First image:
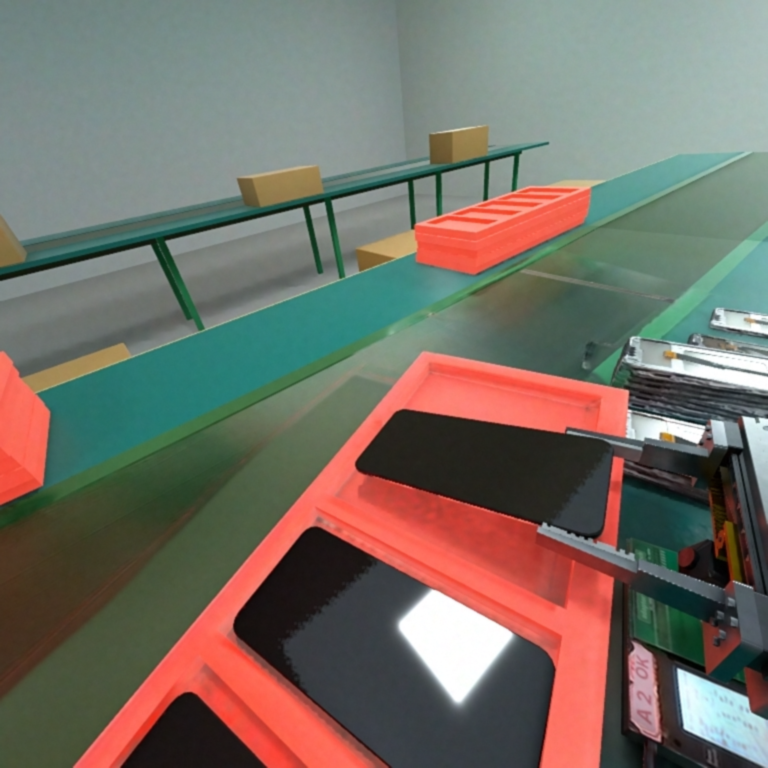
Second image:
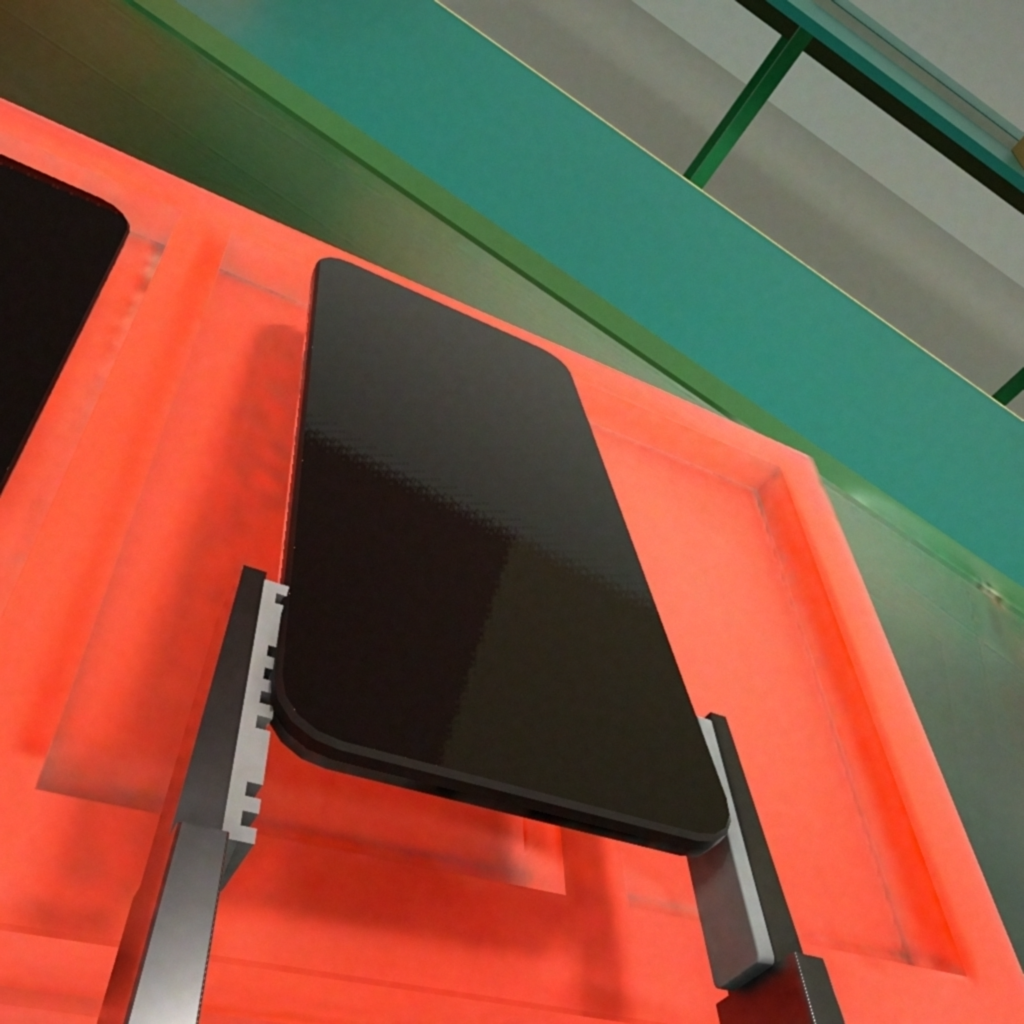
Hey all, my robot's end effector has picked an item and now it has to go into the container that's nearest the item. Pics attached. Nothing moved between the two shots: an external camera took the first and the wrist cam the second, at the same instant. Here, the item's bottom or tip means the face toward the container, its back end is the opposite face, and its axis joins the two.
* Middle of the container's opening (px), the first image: [450, 489]
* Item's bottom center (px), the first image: [472, 461]
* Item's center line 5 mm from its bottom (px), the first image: [471, 456]
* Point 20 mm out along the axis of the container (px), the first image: [450, 471]
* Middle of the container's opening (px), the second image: [362, 497]
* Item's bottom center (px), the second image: [463, 494]
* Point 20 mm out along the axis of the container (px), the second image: [400, 436]
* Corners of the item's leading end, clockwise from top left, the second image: [310, 269], [555, 377], [722, 873], [255, 759]
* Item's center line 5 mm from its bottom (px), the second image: [474, 476]
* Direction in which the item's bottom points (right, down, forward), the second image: [-0.47, 0.75, 0.46]
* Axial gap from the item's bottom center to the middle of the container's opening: 20.0 mm
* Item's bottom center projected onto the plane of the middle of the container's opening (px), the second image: [421, 552]
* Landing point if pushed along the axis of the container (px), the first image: [471, 479]

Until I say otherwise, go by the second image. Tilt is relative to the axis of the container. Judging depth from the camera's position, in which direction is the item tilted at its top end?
Away from the camera's position

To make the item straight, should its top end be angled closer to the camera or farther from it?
It should be angled closer to the camera.

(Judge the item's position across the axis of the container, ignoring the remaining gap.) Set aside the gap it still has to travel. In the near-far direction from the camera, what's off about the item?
It's too near the camera.
